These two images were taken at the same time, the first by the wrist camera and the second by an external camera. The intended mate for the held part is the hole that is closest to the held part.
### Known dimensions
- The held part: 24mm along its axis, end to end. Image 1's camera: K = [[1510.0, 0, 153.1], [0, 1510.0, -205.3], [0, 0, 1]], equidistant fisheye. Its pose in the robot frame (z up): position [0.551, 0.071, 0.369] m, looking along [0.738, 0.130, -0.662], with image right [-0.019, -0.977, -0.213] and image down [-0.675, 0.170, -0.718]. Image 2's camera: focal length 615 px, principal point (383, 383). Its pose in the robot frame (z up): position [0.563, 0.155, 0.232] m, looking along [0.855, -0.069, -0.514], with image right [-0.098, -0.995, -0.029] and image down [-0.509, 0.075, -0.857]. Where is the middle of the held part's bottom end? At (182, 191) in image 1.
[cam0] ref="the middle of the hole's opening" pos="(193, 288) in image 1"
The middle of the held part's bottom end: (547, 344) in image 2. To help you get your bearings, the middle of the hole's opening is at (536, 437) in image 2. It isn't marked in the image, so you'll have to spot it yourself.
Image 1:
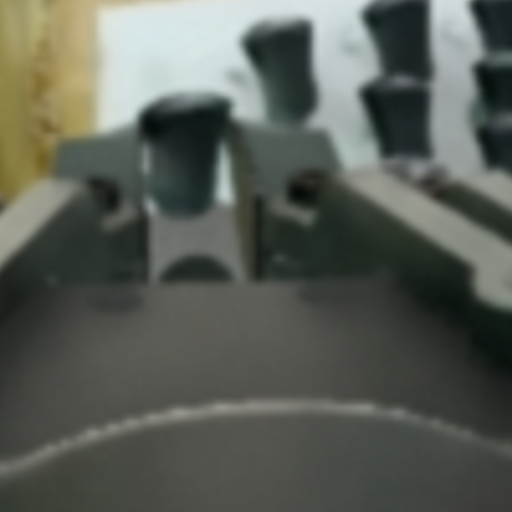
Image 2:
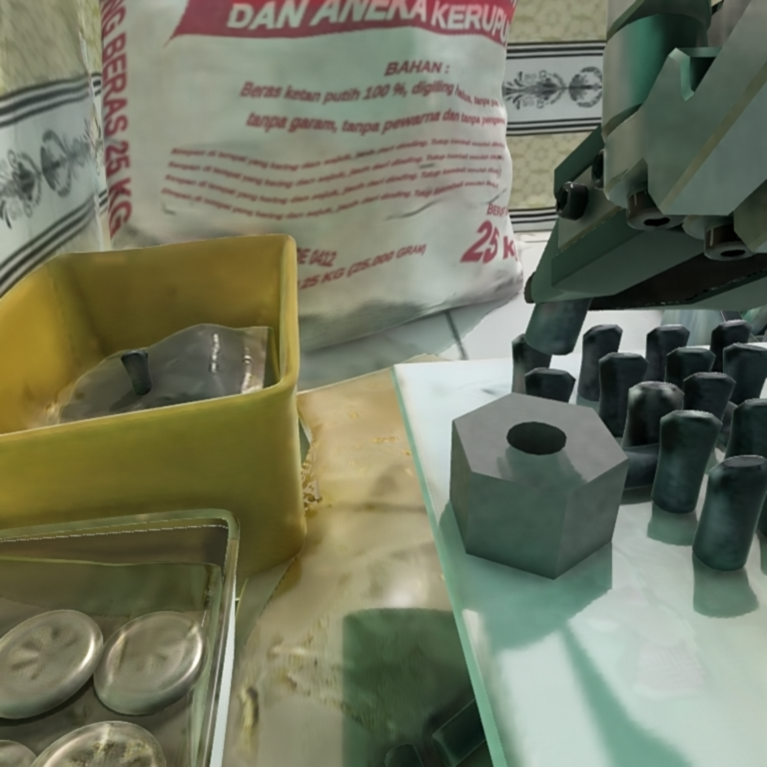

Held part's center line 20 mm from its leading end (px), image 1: (184, 120)
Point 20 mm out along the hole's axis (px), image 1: (168, 229)
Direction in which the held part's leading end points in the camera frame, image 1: [0.00, 0.74, 0.68]
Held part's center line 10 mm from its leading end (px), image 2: (562, 303)
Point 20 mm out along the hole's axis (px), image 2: (545, 361)
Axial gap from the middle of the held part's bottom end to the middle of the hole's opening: 20.6 mm
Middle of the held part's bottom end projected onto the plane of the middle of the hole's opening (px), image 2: (538, 421)
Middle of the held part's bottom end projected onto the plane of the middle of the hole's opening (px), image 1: (206, 253)
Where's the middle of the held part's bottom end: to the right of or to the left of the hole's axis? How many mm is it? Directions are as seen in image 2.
0.0 mm
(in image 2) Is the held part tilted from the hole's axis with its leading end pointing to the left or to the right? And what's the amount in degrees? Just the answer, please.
Left, 12 degrees
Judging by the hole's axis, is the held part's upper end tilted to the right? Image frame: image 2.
Yes
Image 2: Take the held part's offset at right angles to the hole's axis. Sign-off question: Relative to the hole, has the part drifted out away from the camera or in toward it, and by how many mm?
Out away from the camera, 6.9 mm
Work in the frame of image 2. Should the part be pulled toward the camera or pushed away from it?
pulled
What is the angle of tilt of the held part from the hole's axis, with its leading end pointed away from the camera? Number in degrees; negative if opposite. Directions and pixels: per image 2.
-4
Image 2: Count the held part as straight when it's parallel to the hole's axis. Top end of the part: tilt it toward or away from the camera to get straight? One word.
toward
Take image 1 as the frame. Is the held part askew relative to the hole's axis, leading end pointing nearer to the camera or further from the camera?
Further
